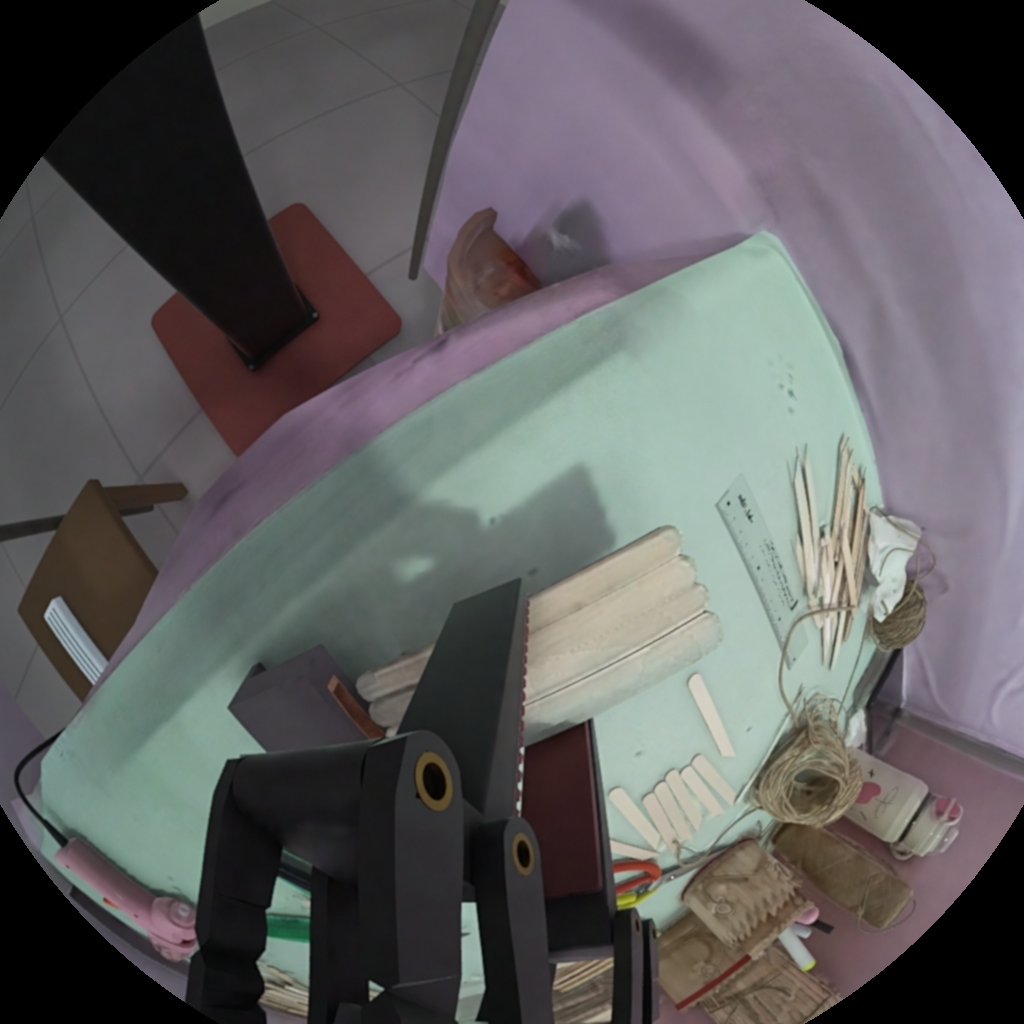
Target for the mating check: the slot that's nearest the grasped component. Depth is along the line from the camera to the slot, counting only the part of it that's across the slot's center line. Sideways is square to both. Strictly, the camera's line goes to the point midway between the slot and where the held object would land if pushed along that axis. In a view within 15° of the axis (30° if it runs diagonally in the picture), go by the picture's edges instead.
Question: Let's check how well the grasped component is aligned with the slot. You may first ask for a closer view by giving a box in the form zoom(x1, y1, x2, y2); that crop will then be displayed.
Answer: zoom(300, 320, 820, 840)
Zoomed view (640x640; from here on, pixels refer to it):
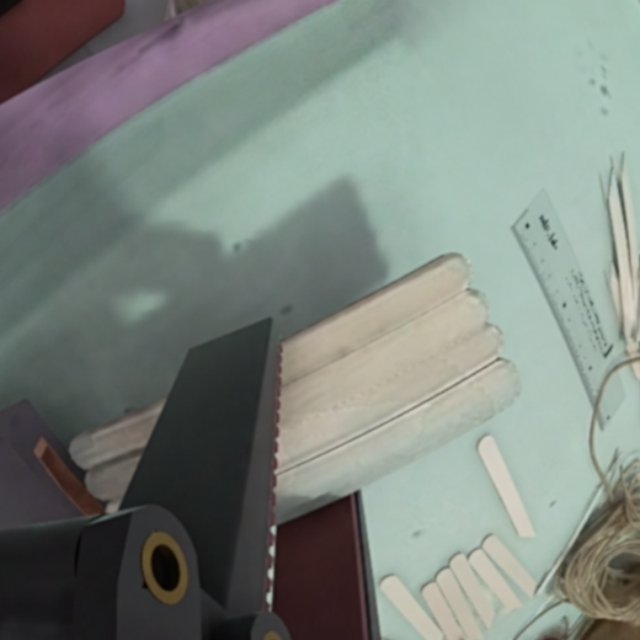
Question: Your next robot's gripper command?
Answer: Roll the grasped component 17° counterclockwise, as seen from its tail end. Then push it straight in.
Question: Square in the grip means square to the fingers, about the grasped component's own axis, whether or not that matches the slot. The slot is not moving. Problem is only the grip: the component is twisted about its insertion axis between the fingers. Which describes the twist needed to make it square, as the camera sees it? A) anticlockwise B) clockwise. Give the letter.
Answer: A
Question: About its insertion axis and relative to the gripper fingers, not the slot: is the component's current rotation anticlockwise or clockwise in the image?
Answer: clockwise
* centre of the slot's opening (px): (95, 513)
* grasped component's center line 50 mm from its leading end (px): (266, 443)
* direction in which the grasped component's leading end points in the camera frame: [-0.89, 0.46, 0.04]
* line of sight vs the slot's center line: 58°
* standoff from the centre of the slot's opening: 3.0 mm
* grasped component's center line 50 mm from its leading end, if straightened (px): (265, 440)
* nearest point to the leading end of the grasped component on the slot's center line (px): (104, 510)
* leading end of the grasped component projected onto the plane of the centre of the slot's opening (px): (95, 511)
